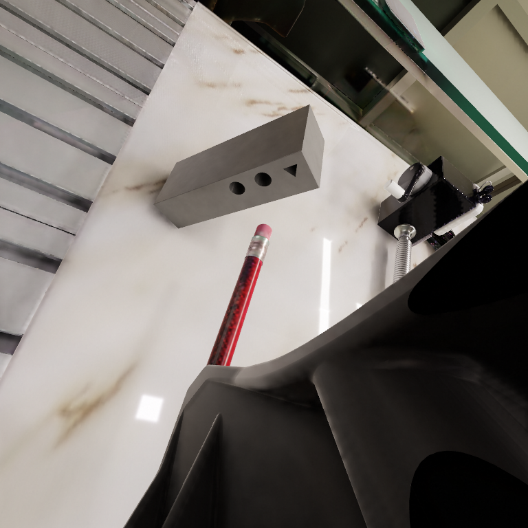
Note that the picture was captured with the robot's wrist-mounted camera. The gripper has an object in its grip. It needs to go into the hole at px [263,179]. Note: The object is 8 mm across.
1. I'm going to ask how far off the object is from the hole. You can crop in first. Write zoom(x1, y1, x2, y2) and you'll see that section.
zoom(190, 160, 350, 320)
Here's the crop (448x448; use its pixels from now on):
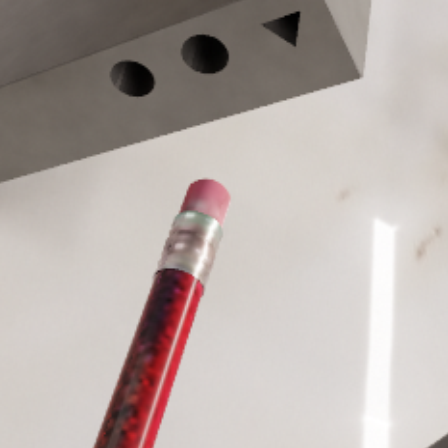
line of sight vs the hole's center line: 41 degrees
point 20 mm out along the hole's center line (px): (183, 132)
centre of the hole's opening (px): (205, 54)
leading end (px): (210, 191)
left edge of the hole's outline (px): (181, 48)
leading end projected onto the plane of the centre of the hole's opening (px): (239, 65)
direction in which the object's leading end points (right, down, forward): [0.25, -0.79, 0.57]
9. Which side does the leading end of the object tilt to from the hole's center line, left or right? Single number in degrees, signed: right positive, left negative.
4
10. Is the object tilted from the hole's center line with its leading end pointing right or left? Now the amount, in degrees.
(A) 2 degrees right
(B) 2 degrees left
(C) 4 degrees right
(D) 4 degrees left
C
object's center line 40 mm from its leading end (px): (137, 405)
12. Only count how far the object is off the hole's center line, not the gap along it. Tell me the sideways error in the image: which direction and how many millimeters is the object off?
Right, 7 mm
